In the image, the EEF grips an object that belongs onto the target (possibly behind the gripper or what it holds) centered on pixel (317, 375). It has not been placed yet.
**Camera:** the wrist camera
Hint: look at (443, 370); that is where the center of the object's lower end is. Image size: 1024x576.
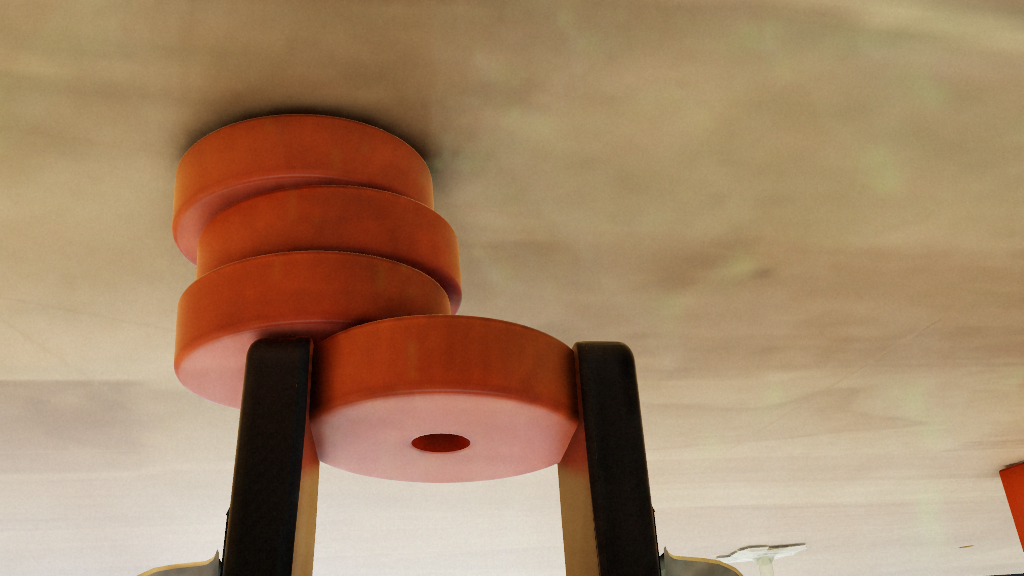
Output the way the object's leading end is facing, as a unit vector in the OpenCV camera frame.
[-0.02, -0.89, 0.46]

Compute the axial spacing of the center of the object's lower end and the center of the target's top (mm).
2

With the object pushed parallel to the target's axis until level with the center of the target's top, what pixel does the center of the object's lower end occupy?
(442, 357)

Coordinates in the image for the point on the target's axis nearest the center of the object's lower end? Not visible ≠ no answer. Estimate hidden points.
(317, 387)

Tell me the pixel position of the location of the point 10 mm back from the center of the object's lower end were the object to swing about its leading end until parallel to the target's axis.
(448, 443)

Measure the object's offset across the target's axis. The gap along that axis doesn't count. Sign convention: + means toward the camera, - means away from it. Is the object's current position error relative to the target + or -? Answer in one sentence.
The error is +.

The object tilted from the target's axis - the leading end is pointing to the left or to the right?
right

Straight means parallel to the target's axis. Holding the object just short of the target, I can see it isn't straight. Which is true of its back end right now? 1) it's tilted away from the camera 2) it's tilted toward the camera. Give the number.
2

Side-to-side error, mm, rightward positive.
17 mm

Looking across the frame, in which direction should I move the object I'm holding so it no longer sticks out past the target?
To the left.
